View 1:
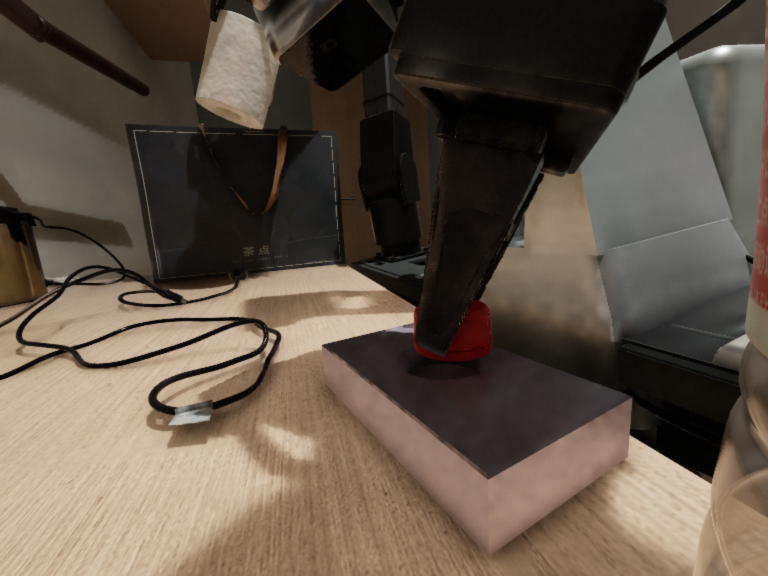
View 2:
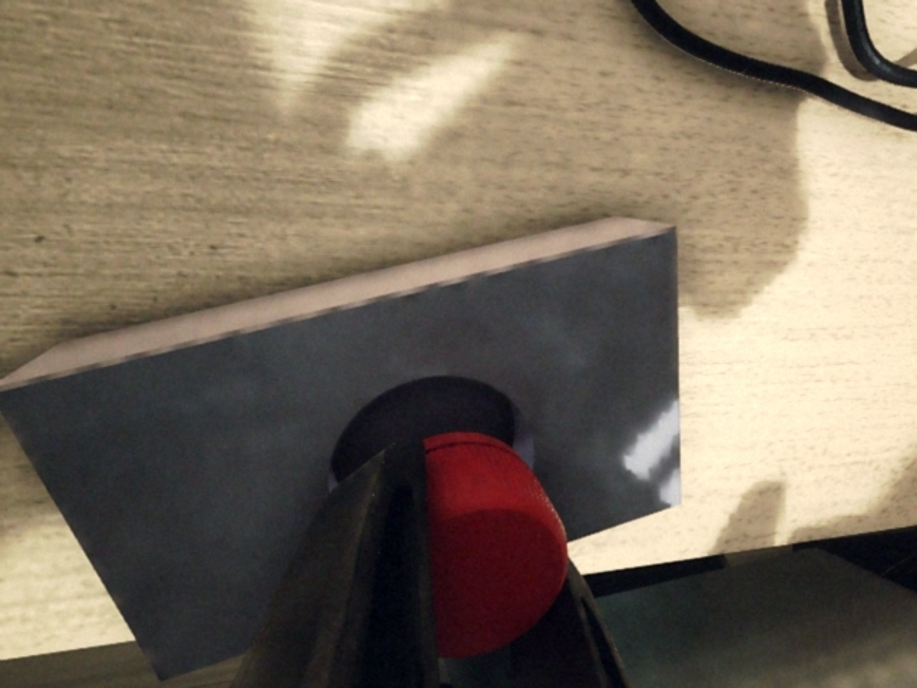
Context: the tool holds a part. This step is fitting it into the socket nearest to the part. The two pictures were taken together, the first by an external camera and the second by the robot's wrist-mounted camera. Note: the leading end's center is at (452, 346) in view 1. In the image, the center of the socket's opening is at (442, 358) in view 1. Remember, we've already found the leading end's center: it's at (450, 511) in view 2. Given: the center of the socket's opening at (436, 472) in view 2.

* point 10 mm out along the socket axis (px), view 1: (441, 334)
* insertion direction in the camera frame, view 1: [0.06, 0.98, 0.19]
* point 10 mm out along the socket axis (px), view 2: (448, 508)
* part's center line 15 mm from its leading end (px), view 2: (474, 576)
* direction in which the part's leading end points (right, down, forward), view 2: [-0.24, -0.31, 0.92]
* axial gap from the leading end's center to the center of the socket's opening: 3.5 mm
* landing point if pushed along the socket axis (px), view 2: (446, 498)
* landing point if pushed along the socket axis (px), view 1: (452, 354)
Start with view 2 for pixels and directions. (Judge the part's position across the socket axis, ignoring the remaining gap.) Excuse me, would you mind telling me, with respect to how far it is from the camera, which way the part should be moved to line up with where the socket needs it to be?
Nearer the camera
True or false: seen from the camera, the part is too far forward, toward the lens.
False
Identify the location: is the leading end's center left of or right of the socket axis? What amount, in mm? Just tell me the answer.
right, 0.1 mm
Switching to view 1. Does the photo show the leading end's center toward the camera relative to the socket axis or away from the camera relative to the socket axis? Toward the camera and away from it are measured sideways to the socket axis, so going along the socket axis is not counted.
away
